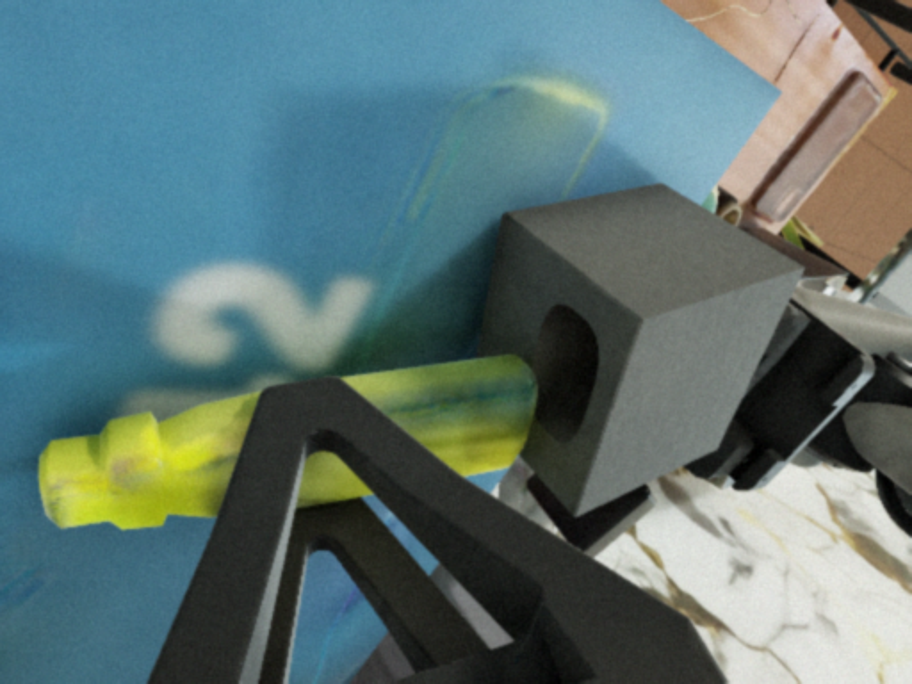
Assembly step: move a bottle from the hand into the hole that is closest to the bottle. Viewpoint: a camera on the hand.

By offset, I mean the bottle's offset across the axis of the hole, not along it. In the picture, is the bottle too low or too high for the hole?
It's too low in the picture.
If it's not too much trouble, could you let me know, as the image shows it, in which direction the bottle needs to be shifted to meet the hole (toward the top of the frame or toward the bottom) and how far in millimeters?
Toward the top of the frame, 3.8 mm
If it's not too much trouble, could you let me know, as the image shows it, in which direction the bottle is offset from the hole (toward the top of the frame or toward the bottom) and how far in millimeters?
Toward the bottom of the frame, 3.8 mm
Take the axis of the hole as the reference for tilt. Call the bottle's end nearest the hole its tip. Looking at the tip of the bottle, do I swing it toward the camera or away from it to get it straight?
Away
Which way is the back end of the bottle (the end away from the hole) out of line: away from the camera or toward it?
Away from the camera
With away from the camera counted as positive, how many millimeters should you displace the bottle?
-15.3 mm
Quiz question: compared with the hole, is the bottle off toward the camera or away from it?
Away from it
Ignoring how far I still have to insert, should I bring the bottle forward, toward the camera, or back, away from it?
I should bring it forward.
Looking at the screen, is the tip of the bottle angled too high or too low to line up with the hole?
Too low
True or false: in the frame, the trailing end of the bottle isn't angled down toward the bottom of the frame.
True
